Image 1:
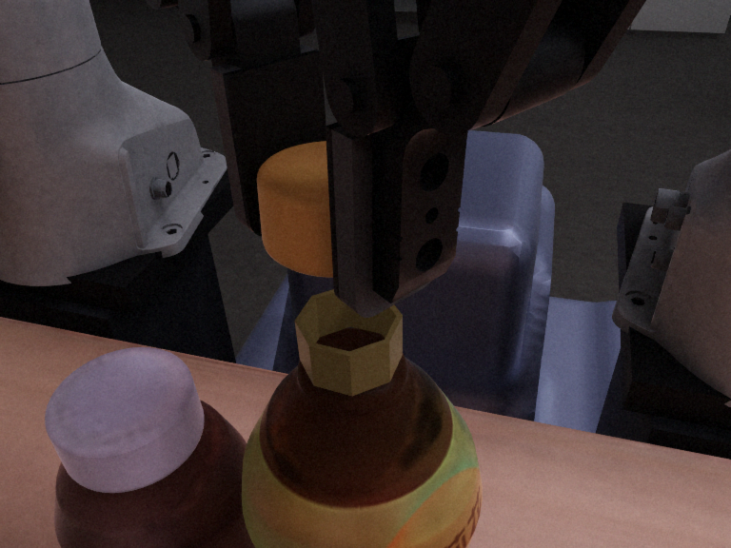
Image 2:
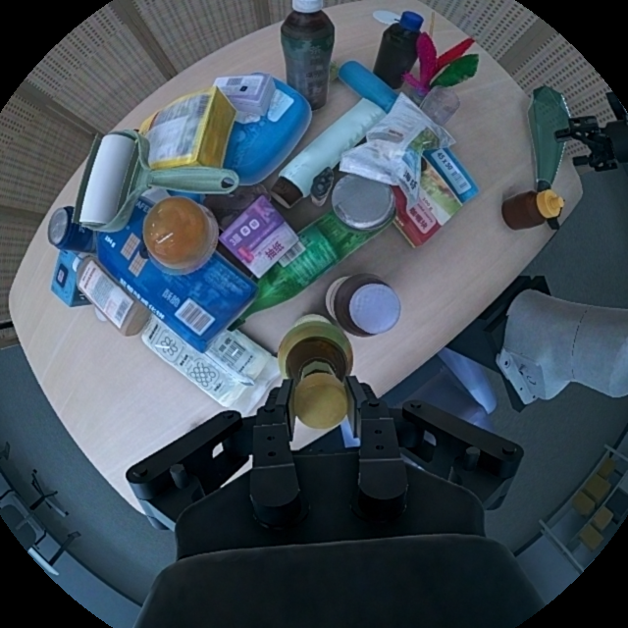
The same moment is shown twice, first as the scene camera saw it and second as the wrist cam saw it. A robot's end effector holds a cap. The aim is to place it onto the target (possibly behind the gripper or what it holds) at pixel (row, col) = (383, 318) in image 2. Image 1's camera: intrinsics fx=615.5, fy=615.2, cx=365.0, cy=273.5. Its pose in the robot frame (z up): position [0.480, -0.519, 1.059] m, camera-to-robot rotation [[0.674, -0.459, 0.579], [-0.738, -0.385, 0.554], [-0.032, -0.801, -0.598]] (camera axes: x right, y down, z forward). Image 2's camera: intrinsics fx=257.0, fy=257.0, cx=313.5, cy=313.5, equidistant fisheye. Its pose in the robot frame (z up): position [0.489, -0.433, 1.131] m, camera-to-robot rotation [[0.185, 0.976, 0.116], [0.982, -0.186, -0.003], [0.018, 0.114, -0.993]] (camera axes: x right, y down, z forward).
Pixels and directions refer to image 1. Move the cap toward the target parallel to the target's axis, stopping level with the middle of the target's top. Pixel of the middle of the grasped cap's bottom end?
(341, 321)
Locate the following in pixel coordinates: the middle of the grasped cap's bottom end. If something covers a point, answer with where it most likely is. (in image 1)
(335, 238)
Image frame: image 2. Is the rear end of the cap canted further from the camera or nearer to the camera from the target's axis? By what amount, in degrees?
Further, 3 deg
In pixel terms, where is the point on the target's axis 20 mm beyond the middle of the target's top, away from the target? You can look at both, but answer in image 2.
(319, 395)
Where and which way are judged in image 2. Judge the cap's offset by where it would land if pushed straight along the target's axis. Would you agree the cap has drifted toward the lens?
Yes
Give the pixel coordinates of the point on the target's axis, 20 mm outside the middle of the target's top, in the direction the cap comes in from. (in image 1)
(344, 248)
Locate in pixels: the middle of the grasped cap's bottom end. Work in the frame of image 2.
(320, 395)
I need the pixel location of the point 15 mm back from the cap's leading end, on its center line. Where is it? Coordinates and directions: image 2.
(321, 407)
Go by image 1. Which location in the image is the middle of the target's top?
(348, 317)
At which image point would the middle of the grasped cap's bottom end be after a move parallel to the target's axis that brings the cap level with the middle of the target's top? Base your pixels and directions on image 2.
(318, 381)
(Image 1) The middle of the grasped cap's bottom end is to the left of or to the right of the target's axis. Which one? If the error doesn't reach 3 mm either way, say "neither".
neither
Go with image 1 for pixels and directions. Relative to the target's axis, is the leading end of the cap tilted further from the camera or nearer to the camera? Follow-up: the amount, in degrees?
Nearer, 2 deg
